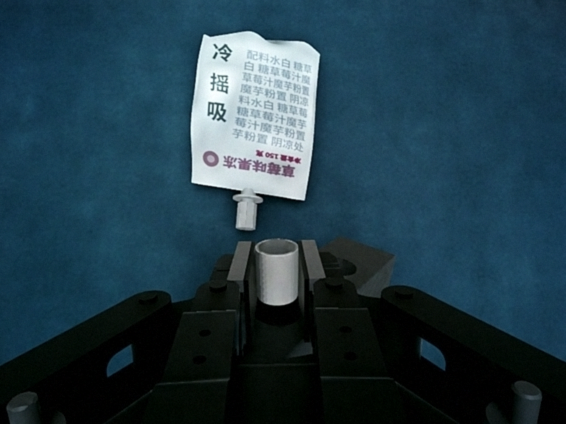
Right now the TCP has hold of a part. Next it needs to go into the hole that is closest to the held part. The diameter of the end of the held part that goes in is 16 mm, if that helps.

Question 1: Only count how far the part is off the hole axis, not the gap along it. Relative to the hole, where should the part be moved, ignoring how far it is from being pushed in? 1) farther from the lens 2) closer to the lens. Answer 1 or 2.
2
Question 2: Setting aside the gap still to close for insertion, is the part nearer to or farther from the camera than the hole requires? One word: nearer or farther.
farther
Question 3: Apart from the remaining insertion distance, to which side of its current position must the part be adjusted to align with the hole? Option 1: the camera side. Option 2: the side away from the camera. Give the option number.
1
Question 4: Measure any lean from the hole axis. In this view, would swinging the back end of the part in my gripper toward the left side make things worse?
Yes
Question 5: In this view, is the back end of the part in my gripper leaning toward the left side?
Yes
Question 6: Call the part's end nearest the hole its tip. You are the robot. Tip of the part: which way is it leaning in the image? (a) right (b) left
a
